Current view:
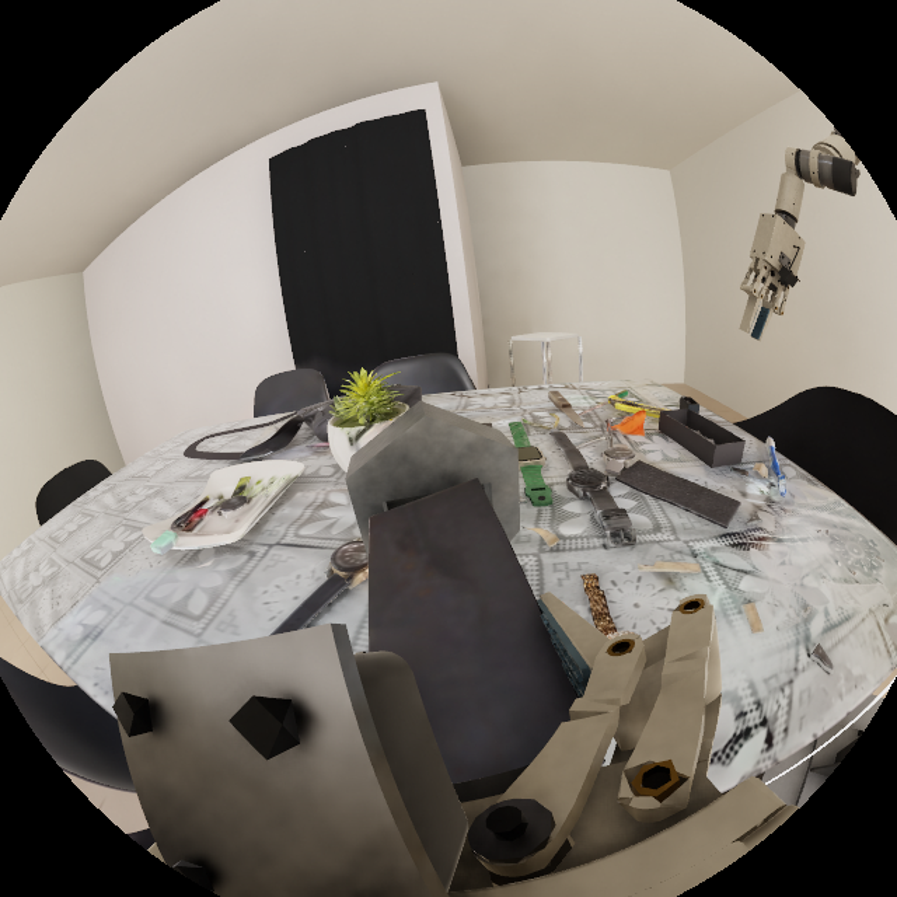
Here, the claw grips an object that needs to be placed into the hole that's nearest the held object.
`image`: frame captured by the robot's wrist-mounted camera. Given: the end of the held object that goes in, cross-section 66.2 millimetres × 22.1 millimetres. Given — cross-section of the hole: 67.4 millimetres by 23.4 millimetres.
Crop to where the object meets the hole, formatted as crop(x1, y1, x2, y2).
crop(230, 330, 740, 840)
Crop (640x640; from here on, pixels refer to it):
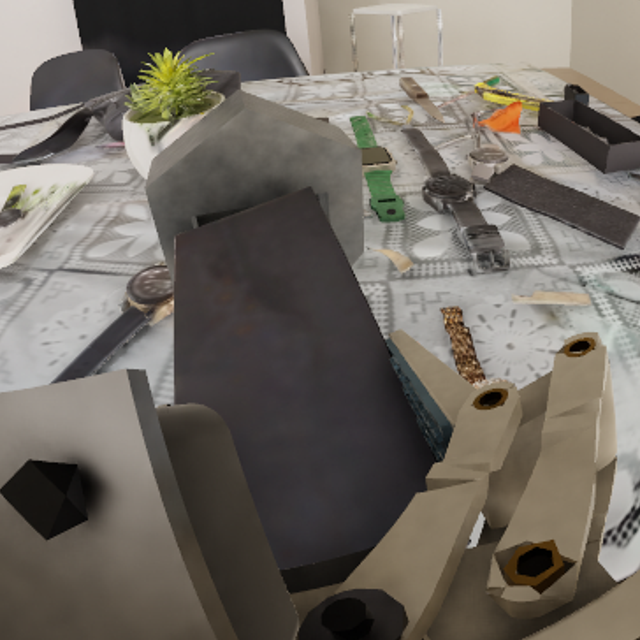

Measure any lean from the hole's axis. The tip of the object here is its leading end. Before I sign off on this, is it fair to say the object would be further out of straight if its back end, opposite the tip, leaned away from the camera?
Yes

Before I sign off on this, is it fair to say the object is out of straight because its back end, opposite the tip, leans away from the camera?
Yes

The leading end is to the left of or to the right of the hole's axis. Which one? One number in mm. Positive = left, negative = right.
6.5

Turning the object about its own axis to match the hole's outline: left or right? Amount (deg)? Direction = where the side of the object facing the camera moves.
13° right

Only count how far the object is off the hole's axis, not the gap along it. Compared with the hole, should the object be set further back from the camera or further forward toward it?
Further back

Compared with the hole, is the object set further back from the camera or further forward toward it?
Further forward

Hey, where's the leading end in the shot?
(249, 228)

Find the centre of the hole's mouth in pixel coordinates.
(263, 225)

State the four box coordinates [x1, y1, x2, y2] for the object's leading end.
[174, 184, 323, 267]

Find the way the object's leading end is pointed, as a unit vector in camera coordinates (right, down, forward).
[-0.16, -0.45, 0.88]

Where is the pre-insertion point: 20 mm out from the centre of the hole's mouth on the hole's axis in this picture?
(269, 247)

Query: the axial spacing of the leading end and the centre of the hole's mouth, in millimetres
12.5

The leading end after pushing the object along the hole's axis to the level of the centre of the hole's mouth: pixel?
(246, 215)

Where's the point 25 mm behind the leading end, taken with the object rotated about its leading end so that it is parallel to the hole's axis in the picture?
(256, 260)
